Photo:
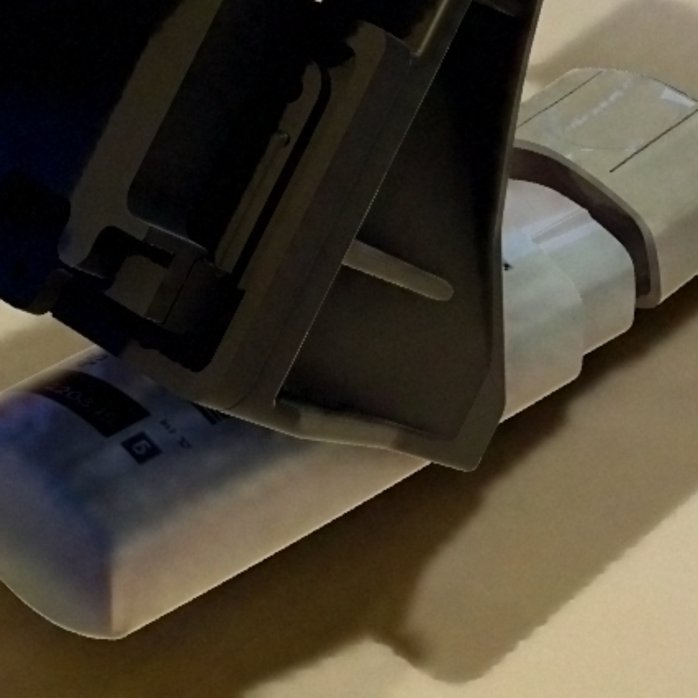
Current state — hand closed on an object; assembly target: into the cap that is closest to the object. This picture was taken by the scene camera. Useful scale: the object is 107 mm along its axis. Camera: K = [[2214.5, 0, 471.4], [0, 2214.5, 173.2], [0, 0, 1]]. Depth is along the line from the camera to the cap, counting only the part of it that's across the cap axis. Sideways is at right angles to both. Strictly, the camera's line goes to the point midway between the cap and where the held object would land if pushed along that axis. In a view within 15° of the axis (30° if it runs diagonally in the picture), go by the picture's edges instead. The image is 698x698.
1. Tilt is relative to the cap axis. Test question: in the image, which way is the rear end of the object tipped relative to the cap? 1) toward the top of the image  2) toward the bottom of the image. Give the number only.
1
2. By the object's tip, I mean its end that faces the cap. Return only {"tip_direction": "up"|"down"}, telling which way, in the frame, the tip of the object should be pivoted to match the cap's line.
{"tip_direction": "up"}
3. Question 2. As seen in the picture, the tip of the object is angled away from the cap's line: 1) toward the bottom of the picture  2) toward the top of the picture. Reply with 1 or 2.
1
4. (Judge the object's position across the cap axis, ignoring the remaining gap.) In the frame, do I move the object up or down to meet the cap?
up
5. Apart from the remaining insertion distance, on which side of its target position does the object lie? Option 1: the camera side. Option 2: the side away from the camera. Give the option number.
2
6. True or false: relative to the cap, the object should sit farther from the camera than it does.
False
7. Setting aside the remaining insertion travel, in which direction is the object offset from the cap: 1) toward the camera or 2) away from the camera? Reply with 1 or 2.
2
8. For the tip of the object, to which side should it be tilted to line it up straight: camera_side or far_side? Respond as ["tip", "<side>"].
["tip", "camera_side"]
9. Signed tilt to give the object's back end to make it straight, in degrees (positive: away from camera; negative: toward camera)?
+8°
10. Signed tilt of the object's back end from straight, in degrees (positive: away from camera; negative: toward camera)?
-8°
